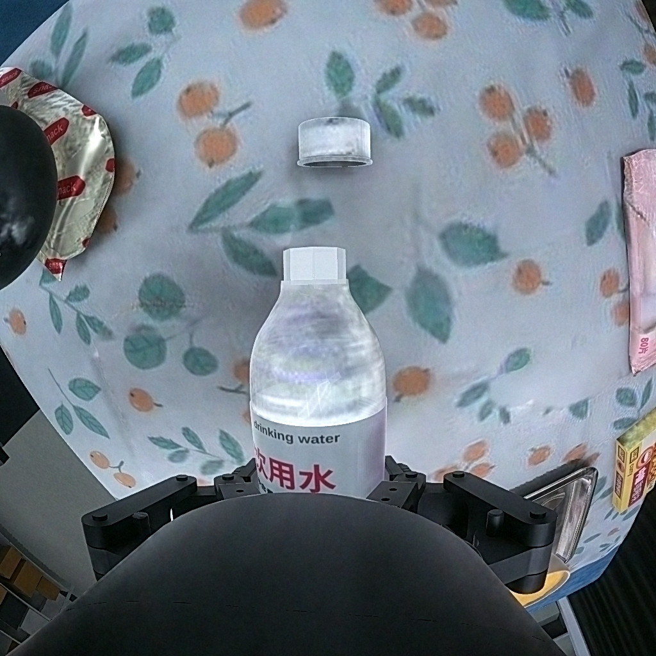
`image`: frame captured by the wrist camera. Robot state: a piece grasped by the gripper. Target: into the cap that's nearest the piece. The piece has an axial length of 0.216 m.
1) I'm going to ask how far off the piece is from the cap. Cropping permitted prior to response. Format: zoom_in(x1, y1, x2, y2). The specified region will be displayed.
zoom_in(120, 90, 450, 420)
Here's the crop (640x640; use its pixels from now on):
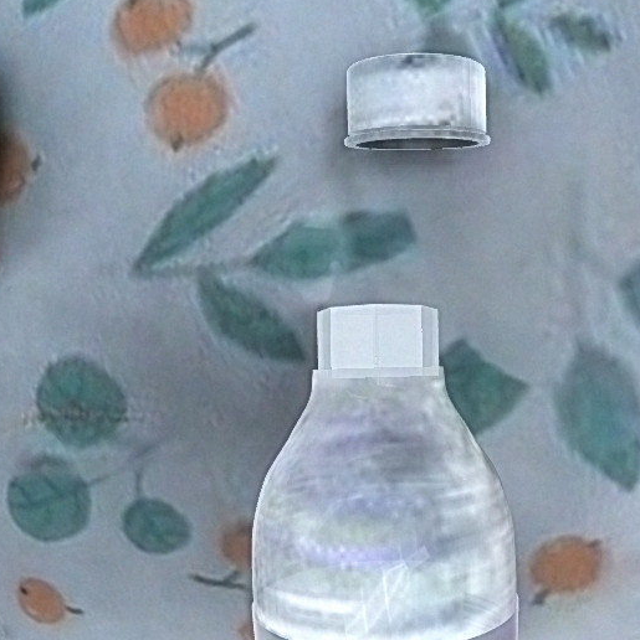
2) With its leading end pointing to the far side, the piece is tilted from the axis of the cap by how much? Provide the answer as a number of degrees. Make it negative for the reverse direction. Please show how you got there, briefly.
If it were straight, the piece would be seen about 99° from end-on
It's seen about 85° from end-on
Its rear end leans 99 - 85 = 14° to the near side, so its leading end points to the far side
=> 14
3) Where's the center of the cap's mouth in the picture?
(417, 143)
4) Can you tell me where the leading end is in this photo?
(377, 309)
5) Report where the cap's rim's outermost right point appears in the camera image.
(479, 143)
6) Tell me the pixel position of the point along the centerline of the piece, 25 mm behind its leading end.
(380, 427)
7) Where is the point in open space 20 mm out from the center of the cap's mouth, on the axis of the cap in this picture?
(419, 232)
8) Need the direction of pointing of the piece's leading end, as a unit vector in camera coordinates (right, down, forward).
[-0.02, -0.99, -0.14]
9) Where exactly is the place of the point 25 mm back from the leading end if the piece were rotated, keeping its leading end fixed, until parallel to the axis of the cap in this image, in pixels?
(380, 421)
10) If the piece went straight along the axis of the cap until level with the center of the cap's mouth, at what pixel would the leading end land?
(372, 140)
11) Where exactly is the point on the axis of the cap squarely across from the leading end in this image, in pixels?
(420, 302)
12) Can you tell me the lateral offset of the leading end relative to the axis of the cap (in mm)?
13.5
